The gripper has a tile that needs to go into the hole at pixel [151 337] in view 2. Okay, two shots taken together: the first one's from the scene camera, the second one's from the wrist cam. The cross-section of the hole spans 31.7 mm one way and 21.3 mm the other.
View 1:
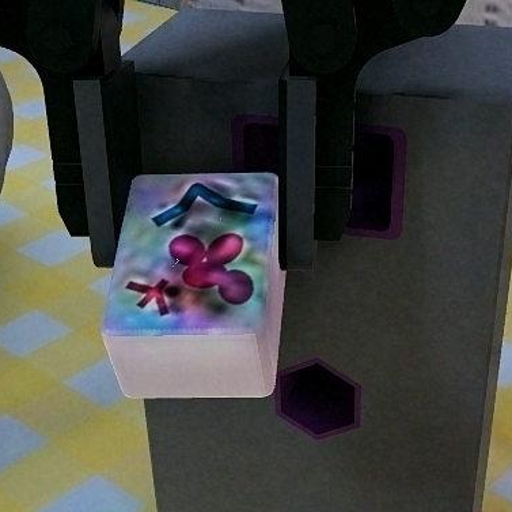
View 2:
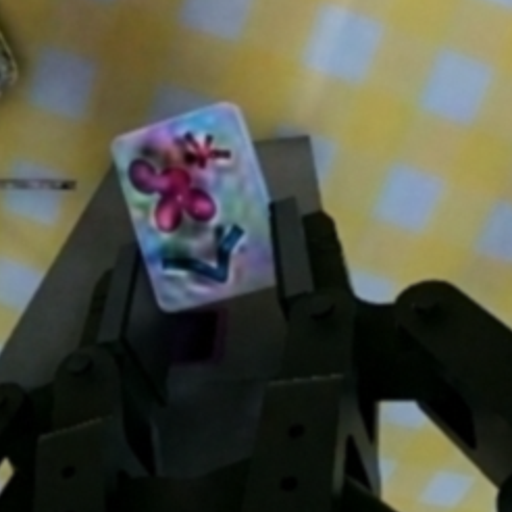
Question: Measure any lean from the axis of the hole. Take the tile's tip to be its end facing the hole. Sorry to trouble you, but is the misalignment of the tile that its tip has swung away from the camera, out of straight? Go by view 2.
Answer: No
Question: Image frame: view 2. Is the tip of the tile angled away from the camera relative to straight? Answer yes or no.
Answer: no
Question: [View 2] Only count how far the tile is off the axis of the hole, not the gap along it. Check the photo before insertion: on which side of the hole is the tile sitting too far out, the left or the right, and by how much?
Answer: The right, 20.5 mm
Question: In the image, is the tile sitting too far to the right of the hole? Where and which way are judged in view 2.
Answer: Yes
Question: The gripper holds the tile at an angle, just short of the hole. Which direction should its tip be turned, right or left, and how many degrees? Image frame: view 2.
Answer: Left, 7 degrees
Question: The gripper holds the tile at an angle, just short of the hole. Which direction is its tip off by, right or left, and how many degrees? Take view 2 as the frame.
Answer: Right, 7 degrees
